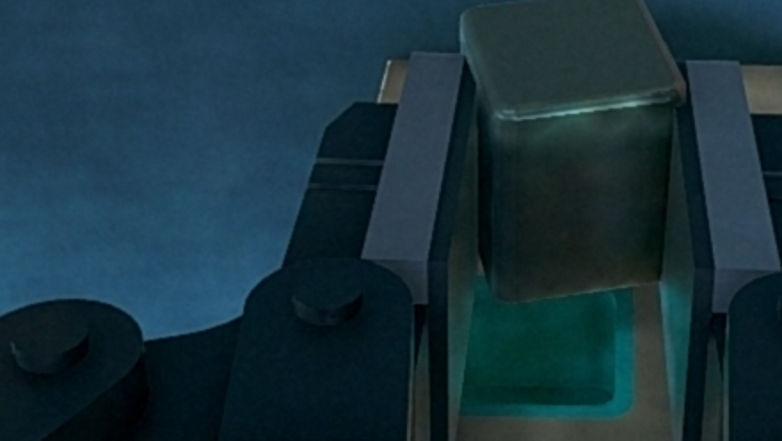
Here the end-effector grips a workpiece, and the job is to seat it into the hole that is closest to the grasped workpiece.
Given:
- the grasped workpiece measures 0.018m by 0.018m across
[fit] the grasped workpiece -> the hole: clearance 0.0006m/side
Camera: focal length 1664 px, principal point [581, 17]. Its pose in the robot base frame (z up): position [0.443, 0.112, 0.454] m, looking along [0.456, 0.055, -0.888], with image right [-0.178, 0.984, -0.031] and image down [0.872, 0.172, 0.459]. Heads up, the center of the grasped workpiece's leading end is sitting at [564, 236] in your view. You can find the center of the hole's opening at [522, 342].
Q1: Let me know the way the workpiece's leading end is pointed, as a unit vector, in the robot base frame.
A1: [0.98, 0.15, -0.10]
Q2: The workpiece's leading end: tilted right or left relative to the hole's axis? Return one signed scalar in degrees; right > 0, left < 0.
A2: -1
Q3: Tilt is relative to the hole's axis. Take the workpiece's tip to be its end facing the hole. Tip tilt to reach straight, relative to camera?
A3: 6° toward the camera.
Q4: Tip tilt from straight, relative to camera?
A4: 6° away from the camera.
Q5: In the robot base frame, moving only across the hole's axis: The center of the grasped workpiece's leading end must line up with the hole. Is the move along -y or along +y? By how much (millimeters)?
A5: -y, 4.2 mm
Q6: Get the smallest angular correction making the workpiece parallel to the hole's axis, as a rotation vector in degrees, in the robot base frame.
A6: [1, -6, 2]
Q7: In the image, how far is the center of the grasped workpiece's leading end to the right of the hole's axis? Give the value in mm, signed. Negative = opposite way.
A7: 4.3
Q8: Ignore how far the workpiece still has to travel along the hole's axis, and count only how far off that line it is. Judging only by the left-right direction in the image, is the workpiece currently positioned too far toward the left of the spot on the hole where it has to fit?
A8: No
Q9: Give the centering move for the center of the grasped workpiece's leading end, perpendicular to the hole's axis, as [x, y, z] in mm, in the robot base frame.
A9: [0.7, -4.2, 0.3]
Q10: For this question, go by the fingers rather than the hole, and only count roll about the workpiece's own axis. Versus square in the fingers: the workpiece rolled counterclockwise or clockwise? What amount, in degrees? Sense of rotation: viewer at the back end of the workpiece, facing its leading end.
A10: Counterclockwise, 15°
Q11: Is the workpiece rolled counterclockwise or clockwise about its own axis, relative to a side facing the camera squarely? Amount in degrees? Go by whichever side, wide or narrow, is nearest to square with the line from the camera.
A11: Counterclockwise, 15°
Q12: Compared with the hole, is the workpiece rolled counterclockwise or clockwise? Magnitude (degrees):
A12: Counterclockwise, 15°
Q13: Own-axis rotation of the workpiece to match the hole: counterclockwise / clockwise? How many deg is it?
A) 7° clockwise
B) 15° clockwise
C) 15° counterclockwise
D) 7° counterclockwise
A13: B
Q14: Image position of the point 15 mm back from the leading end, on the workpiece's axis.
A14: [568, 114]
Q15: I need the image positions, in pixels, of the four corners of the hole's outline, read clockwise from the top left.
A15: [439, 284], [616, 287], [615, 406], [419, 402]
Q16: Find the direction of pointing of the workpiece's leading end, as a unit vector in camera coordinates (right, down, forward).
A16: [-0.03, 0.84, 0.54]
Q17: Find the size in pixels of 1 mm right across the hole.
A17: 9.7
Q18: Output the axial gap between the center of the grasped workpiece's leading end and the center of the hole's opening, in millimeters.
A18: 13.0 mm
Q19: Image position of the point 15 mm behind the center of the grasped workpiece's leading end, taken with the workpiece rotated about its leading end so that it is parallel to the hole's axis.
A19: [564, 106]
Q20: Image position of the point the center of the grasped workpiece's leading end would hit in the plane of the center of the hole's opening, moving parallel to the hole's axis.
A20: [564, 341]
